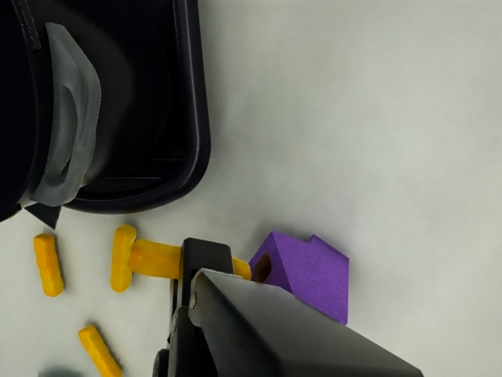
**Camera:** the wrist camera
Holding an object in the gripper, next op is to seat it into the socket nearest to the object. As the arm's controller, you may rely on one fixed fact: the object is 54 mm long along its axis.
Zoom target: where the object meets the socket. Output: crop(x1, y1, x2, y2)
crop(170, 217, 330, 377)
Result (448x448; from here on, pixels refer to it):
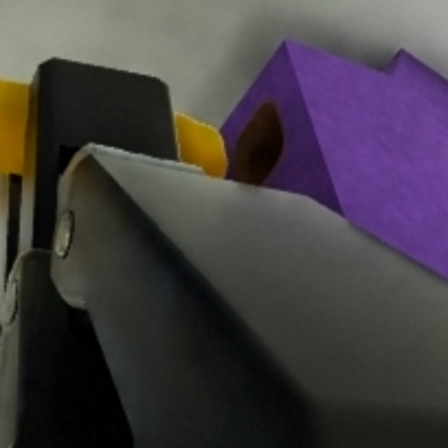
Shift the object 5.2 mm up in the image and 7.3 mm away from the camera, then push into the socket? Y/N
No. Tilt the object's tail end 4.4 degrees up in the image and 4.6 degrees towards the camera, pivoting on its leading end. Then make that move, and slide it straight in.
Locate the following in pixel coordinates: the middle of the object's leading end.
(218, 168)
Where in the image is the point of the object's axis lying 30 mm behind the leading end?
(43, 134)
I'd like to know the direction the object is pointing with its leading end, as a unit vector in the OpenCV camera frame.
[0.91, 0.27, 0.33]
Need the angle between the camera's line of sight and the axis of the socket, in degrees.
60.8 degrees
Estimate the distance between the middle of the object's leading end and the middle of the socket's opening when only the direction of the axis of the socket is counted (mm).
10.3 mm
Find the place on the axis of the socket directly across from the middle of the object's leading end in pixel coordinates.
(208, 133)
